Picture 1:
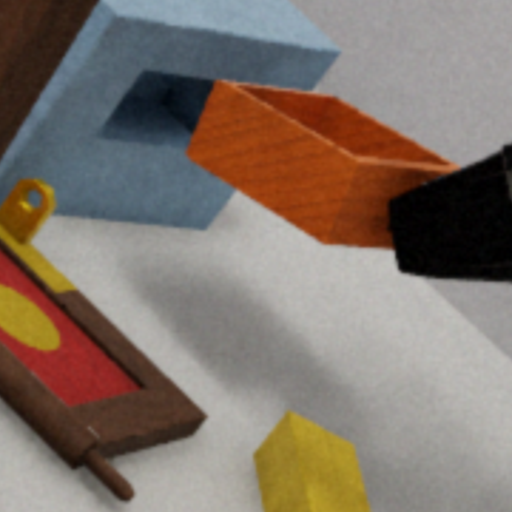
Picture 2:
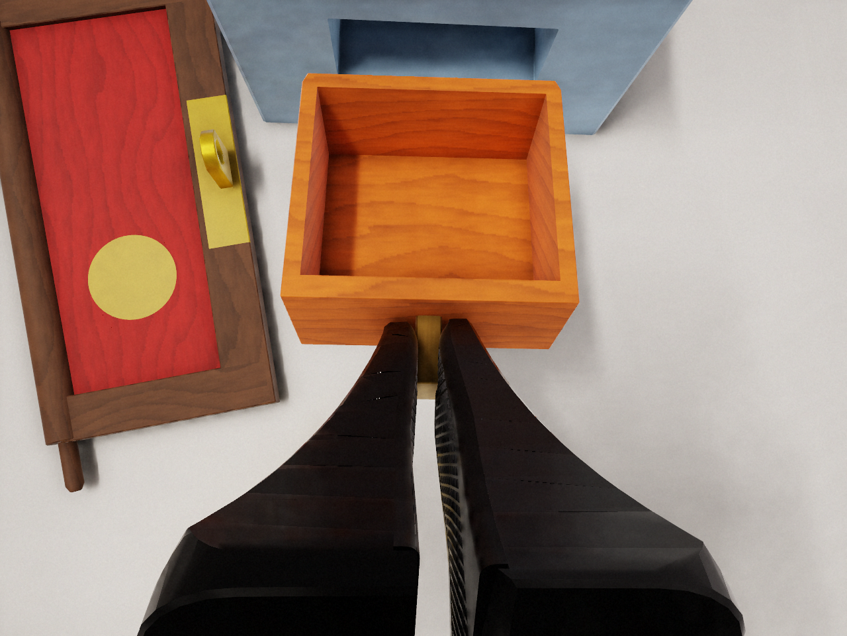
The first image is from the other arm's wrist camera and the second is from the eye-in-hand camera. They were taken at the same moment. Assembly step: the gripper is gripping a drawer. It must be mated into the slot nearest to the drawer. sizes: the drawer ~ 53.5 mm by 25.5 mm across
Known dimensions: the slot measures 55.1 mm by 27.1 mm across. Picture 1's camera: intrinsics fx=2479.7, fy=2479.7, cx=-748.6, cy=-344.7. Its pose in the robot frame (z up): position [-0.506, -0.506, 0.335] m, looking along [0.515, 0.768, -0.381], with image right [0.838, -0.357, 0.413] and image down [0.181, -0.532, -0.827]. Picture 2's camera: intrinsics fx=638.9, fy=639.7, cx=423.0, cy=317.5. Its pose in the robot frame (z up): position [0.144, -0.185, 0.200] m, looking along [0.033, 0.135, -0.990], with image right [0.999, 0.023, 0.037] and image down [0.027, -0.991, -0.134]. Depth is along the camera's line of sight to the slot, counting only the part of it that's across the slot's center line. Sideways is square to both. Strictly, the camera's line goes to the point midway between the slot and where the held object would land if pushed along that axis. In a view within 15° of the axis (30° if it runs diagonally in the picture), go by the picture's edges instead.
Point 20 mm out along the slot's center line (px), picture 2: (438, 128)
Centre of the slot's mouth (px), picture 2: (440, 54)
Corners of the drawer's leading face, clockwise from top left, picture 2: (305, 70), (558, 78), (535, 151), (319, 145)
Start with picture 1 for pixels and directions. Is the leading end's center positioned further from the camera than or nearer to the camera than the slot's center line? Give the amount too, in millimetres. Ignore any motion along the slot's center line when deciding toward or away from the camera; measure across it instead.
Nearer, 9 mm
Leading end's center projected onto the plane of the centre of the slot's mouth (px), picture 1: (202, 68)
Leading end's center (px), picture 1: (256, 122)
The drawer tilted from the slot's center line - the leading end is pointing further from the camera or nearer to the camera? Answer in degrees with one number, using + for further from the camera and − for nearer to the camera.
6
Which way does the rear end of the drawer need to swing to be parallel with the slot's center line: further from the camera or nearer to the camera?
Further
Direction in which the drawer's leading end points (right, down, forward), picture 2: [0.01, -0.93, 0.37]
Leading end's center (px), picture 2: (429, 114)
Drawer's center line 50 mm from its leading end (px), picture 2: (428, 320)
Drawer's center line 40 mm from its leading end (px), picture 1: (367, 189)
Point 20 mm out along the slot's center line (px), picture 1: (219, 156)
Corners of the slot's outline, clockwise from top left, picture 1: (143, 69), (258, 87), (209, 152), (94, 137)
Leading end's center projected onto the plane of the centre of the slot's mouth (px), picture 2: (432, 13)
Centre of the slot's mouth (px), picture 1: (177, 112)
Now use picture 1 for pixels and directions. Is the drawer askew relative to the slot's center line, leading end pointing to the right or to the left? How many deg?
Left, 13°
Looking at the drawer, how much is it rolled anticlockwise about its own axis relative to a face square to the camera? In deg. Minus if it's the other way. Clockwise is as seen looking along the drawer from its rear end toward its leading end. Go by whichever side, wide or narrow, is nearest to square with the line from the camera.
15
